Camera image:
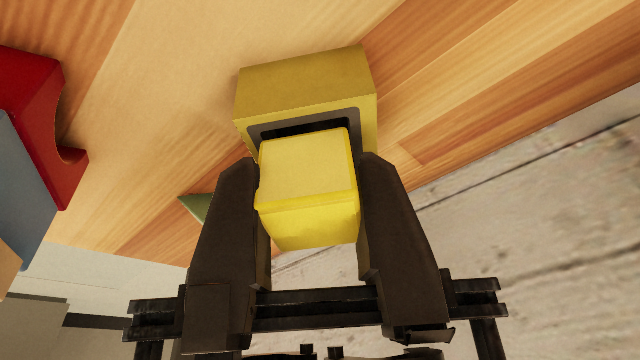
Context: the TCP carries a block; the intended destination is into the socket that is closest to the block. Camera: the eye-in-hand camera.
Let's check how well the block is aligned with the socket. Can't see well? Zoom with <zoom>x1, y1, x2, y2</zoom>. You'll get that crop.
<zoom>220, 90, 420, 290</zoom>
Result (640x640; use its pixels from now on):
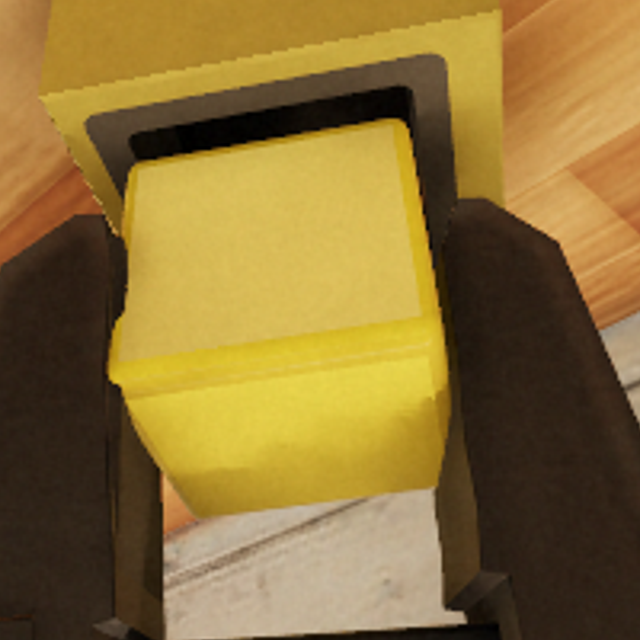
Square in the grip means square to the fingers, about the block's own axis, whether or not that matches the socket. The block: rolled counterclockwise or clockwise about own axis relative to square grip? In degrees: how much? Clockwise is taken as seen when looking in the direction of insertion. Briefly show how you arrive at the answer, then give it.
Across its leading end, its midline runs from [166, 243] to [418, 201]
Square in the fingers, that would run from [161, 229] to [418, 216]
So it's rolled about 9° counterclockwise
Answer: 9° counterclockwise
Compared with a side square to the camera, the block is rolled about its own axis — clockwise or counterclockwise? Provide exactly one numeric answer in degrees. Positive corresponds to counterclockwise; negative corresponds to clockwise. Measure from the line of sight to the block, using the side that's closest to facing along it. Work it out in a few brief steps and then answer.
Across its leading end, its midline runs from [166, 243] to [418, 201]
Square to the camera, that would run from [161, 228] to [418, 217]
So it's rolled about 10° counterclockwise
Answer: +10
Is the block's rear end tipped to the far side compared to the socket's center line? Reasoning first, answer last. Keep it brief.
Leading end at [290, 222]
20 mm back along its center line: [297, 365]
If it were straight, that would be at [301, 371]
The difference has a component of 5.9 px to the near side
At about 5.02 px/mm, that's 5.9 / 5.02 = 1.2 mm
Its rear end leans asin(1.2 / 20) = 3° that way, so its leading end points to the far side
Answer: No
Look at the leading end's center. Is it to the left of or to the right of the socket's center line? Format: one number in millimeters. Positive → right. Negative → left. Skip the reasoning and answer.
-0.5
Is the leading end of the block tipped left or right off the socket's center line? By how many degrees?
1° right
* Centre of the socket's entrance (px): [293, 200]
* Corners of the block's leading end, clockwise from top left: [126, 156], [404, 107], [429, 278], [199, 314]
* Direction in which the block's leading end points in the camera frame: [-0.06, -0.77, 0.63]
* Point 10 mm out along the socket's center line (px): [298, 268]
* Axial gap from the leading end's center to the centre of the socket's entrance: 3.1 mm
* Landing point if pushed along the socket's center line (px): [289, 202]
